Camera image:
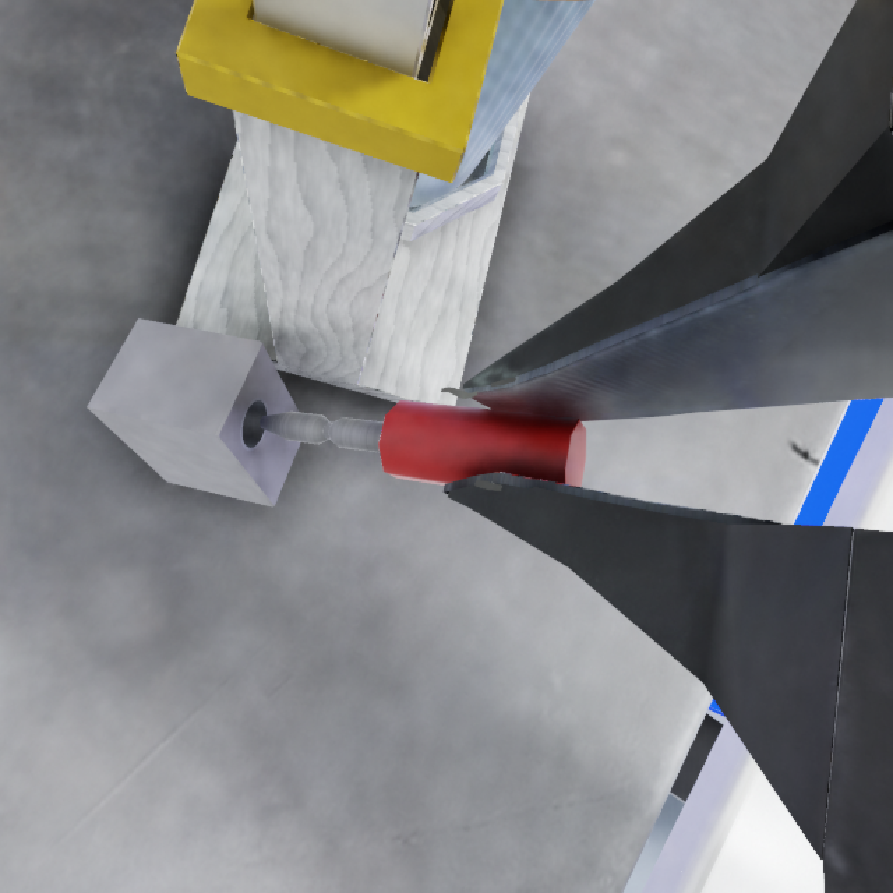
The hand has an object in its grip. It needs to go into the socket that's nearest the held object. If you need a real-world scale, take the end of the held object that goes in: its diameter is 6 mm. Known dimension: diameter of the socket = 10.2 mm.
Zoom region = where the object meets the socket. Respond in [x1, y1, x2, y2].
[200, 350, 380, 530]
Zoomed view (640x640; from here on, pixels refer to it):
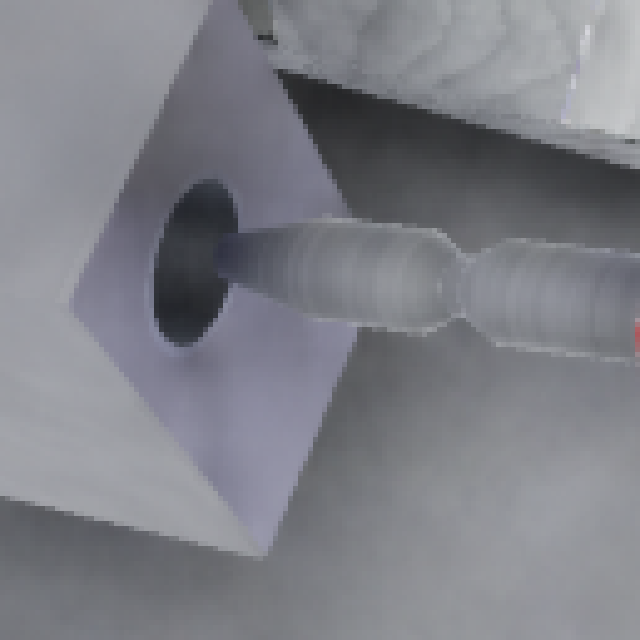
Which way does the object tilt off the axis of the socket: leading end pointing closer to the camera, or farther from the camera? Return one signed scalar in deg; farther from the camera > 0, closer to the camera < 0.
13
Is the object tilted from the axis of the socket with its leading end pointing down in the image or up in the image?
down
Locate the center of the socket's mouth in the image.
(196, 263)
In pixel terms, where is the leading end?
(225, 256)
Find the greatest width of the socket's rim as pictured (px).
171 px
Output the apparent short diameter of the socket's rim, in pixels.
79 px
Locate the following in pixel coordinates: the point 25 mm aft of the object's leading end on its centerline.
(588, 302)
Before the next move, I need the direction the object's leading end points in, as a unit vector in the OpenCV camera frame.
[-0.91, -0.12, 0.40]
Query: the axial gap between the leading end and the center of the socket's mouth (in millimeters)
1.7 mm
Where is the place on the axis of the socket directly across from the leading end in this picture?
(223, 269)
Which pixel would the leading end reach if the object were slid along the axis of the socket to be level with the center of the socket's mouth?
(199, 250)
